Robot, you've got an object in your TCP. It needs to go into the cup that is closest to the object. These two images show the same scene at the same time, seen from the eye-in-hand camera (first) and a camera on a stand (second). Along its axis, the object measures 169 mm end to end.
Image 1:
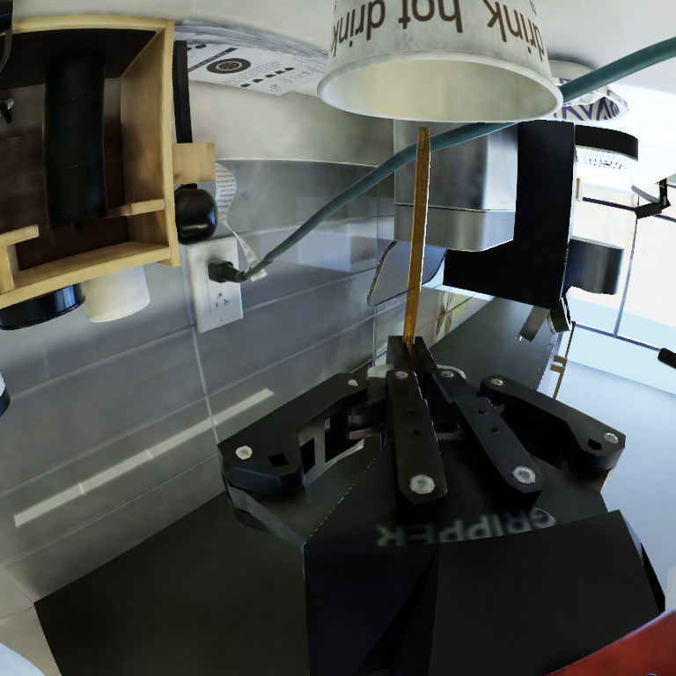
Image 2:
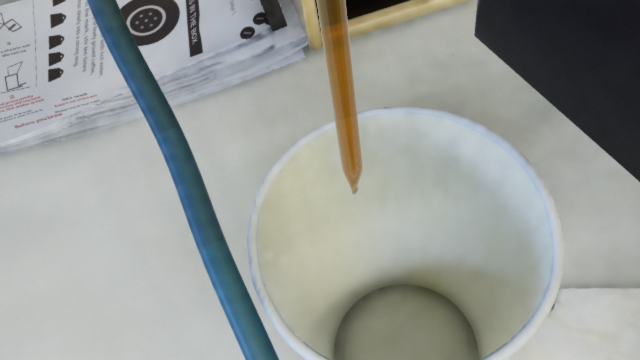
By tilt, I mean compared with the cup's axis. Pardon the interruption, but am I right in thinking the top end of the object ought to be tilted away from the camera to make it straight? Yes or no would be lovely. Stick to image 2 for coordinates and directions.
No

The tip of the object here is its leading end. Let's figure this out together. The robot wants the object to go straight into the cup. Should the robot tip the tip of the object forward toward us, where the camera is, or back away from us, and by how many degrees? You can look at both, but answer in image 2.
Back away from us, 2 degrees.

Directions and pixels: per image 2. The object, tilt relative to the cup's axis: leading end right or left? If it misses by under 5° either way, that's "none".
none

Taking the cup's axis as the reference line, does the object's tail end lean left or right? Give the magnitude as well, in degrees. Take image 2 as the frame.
right, 1°

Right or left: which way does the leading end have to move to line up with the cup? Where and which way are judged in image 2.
right

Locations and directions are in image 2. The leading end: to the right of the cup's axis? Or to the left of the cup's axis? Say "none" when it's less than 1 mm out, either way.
left

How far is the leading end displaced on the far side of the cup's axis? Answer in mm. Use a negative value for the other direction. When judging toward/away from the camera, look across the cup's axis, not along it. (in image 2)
8.3
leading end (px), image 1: (424, 127)
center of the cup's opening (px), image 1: (440, 99)
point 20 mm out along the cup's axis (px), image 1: (440, 149)
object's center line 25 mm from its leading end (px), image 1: (421, 186)
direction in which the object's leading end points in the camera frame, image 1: [0.02, -0.91, -0.41]
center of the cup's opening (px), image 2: (398, 227)
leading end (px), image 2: (355, 188)
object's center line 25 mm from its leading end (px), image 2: (347, 130)
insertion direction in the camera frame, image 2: [0.13, 0.55, 0.83]
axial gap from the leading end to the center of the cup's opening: 9.3 mm
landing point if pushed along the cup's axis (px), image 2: (357, 205)
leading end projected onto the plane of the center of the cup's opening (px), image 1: (423, 106)
